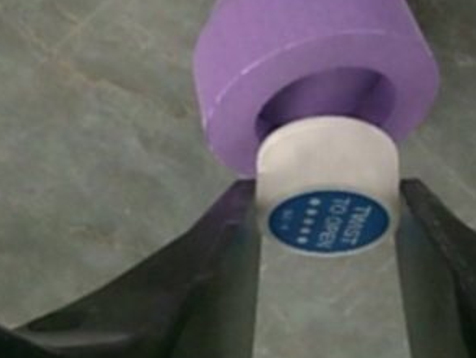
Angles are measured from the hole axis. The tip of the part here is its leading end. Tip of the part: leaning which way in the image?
Right
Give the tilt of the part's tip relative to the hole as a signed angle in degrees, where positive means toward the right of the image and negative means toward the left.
+14°
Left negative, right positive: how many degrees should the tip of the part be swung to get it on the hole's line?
-14°
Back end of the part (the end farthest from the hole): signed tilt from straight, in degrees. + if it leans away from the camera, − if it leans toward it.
-7°
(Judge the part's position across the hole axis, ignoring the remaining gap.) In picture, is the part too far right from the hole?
No
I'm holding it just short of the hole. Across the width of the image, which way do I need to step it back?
To the right.
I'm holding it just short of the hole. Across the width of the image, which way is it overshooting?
To the left.
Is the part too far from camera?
Yes
